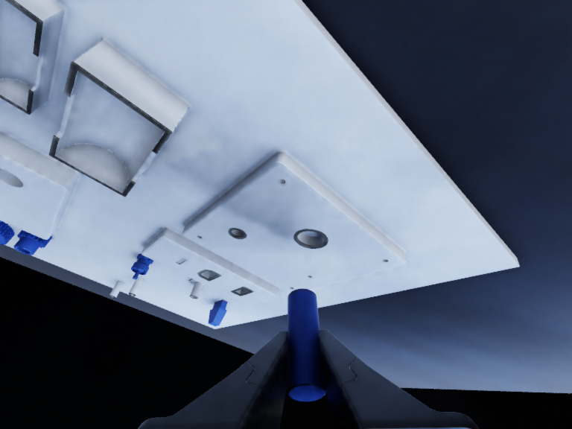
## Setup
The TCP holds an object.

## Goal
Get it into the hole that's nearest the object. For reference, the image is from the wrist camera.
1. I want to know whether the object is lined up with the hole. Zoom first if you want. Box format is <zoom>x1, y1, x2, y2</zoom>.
<zoom>180, 180, 420, 420</zoom>
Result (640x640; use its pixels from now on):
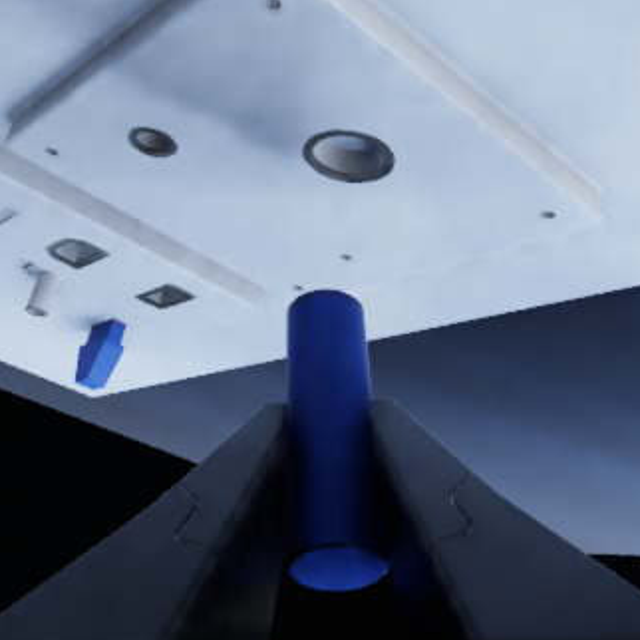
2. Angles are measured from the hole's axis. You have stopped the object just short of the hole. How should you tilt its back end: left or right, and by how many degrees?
Left, 9°
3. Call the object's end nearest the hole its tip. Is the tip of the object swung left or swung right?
It's swung left.
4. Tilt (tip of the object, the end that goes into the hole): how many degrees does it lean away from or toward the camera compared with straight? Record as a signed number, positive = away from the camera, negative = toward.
17°
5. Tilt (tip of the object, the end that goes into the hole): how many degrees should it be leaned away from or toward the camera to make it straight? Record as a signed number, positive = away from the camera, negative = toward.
-17°
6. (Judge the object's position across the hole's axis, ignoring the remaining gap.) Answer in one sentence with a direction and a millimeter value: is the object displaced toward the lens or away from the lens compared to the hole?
It is displaced 2.2 mm away from the lens.
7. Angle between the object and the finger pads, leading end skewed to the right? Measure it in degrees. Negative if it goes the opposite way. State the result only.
-1
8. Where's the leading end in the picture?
[325, 312]
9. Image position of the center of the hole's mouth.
[348, 157]
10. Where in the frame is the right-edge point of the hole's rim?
[384, 163]
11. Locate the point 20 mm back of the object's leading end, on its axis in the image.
[329, 399]
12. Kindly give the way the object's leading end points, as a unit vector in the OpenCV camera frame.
[0.00, -0.58, 0.81]
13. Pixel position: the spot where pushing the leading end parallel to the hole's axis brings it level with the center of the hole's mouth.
[347, 162]
